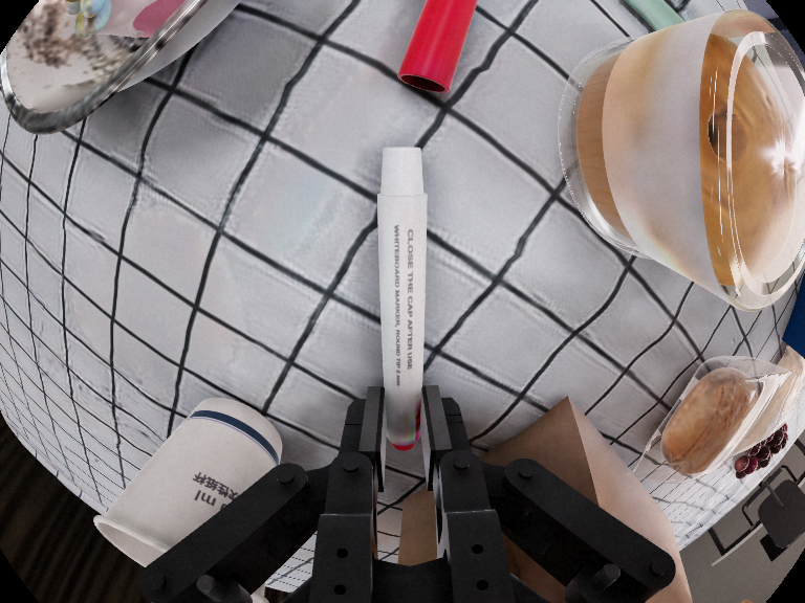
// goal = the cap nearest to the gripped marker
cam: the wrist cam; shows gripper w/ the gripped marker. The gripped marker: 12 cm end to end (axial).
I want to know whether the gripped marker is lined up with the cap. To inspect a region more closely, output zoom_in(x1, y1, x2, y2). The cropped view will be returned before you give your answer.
zoom_in(190, 40, 460, 310)
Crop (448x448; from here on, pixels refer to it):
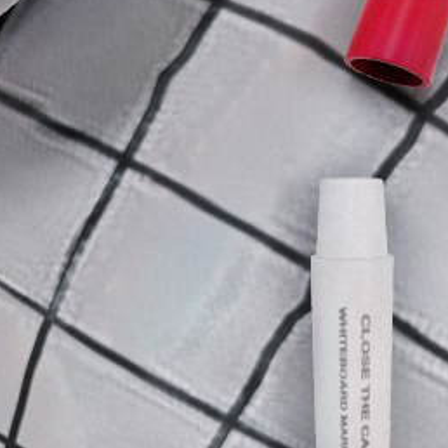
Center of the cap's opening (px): (386, 72)
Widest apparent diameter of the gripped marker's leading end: 63 px
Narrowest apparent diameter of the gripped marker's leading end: 3 px
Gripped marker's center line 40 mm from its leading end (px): (352, 389)
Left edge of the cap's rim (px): (350, 62)
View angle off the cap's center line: 75.5°
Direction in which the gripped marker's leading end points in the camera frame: [0.00, -0.91, -0.41]
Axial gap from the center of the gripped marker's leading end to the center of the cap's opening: 21.1 mm
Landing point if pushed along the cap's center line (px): (386, 72)
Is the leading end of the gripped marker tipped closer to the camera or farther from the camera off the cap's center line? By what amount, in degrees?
Farther, 0.3°
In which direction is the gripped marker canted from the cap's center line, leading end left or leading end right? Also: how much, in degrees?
Left, 17.0°
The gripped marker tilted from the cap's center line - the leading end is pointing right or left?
Left
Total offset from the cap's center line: 0.4 mm
